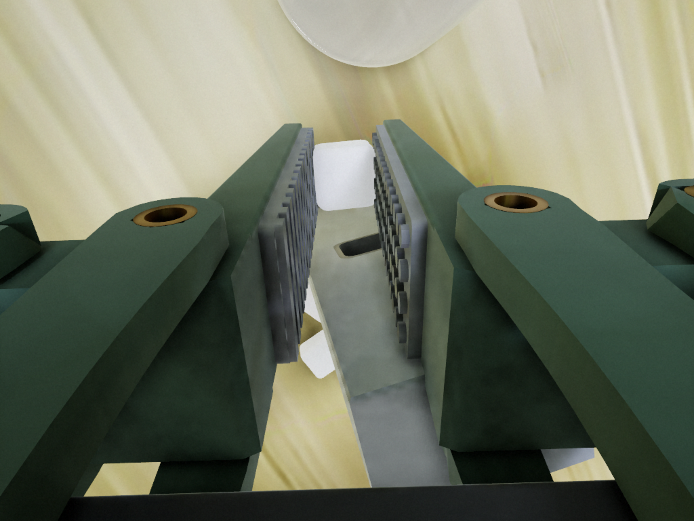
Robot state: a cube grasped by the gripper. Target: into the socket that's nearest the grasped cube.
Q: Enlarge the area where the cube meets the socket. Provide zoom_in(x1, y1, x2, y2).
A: zoom_in(290, 130, 470, 310)
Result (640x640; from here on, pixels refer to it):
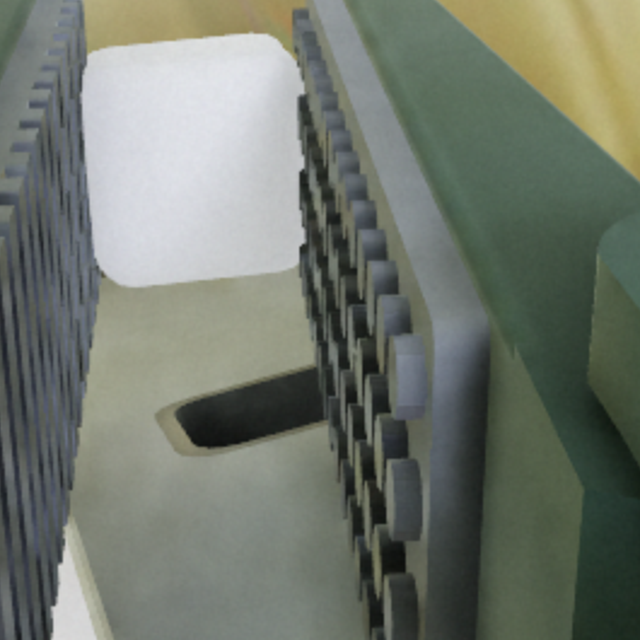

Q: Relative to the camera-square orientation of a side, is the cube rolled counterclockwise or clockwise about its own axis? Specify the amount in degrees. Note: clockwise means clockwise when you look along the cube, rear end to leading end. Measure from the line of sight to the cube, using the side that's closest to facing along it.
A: 5° counterclockwise

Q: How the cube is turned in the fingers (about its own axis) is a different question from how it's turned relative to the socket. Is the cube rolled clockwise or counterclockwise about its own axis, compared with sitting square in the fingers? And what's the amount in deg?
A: 6° counterclockwise

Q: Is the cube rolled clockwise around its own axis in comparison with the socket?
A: Yes

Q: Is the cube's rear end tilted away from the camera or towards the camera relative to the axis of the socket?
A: Towards

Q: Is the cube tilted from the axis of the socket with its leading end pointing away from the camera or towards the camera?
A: Away

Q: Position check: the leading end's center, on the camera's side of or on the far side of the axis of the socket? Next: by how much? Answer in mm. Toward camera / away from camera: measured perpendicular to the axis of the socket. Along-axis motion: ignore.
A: 2 mm to the camera's side

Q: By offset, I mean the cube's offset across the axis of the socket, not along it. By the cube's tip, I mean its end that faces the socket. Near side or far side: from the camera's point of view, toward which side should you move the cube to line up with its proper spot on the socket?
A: Far side

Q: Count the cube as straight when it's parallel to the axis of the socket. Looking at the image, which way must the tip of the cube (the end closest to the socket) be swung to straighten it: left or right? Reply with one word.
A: right

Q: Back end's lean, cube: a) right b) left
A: a

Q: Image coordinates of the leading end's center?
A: (202, 264)

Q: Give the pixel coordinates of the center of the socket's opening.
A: (294, 399)

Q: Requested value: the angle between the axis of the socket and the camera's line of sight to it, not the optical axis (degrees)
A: 74

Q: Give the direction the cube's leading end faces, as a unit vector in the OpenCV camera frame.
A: [0.08, 0.91, 0.41]

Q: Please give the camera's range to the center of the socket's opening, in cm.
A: 12.6 cm

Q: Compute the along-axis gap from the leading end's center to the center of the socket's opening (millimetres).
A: 13

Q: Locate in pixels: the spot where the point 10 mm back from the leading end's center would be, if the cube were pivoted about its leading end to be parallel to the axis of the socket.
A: (171, 134)

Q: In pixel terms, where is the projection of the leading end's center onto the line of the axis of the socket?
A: (260, 246)
